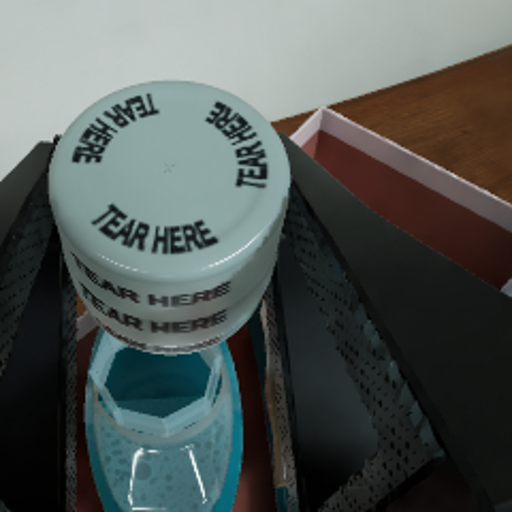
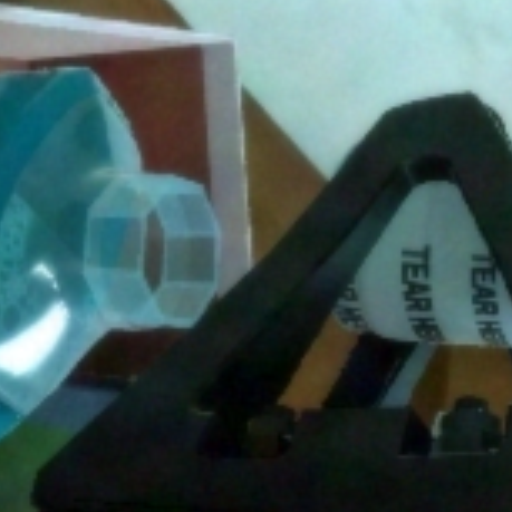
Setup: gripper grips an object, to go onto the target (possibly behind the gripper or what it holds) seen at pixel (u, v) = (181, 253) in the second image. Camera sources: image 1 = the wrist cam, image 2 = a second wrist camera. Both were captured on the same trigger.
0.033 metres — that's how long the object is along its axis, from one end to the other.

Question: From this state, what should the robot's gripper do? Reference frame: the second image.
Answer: Swing the object's rear end 5° up in the image and 3° away from the camera, pivoting on its leading end. Shift the object 4 mm down in the image and 8 mm towards the camera. Then push it straight on.
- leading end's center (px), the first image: (171,268)
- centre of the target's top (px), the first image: (156,365)
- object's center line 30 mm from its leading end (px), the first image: (169,176)
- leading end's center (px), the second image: (359,233)
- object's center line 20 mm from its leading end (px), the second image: (479,242)
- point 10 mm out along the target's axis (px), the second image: (234,254)
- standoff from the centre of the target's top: 28 mm
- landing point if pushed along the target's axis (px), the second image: (205,233)
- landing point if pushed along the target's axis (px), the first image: (176,333)
